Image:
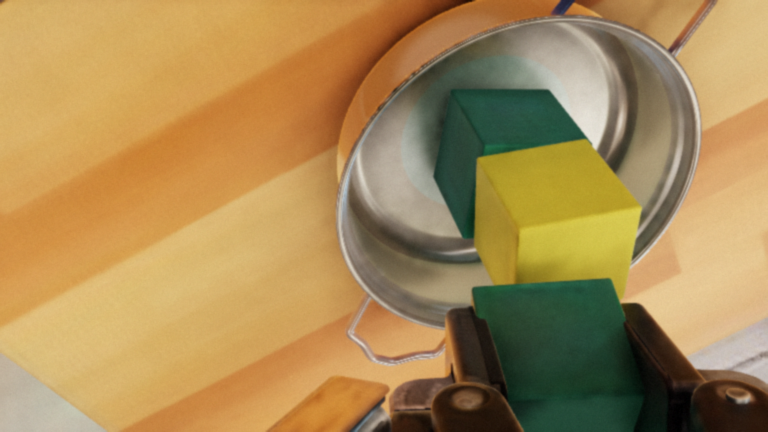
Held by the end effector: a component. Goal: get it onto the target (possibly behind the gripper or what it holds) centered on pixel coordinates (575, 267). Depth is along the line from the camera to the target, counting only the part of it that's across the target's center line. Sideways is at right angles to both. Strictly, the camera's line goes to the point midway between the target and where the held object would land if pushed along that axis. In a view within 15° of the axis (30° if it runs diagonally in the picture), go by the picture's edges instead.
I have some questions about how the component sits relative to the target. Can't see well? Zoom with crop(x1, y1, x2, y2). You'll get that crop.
crop(330, 52, 710, 432)
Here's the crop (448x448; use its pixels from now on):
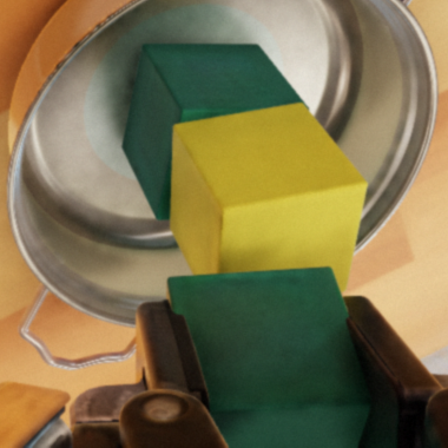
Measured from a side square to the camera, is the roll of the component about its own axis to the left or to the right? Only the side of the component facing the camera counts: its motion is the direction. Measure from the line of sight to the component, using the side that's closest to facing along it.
Right
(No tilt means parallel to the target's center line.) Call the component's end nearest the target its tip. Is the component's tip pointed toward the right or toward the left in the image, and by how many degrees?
Toward the right, 10.6°
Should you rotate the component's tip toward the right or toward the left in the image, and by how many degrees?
Toward the left, 10.6°
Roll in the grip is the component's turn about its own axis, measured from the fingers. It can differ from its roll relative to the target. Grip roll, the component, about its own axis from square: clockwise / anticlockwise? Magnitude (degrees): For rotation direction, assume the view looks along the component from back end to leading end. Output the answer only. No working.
Anticlockwise, 1.5°
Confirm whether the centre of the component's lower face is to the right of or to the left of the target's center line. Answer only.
Left
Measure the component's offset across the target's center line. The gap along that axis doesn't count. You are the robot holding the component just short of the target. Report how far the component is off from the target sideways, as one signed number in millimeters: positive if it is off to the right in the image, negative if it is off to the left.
-14.1 mm
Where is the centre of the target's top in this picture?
(289, 254)
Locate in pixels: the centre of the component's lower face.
(242, 324)
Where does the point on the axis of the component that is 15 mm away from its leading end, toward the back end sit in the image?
(258, 390)
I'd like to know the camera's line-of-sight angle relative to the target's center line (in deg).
49.2°
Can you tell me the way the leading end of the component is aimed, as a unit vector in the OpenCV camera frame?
[-0.04, -0.65, 0.76]
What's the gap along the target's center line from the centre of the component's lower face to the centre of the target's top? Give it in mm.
12.2 mm
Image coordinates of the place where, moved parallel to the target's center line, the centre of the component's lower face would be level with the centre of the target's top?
(219, 280)
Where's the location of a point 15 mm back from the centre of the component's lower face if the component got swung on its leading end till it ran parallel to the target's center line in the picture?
(275, 386)
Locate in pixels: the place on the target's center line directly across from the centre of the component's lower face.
(316, 297)
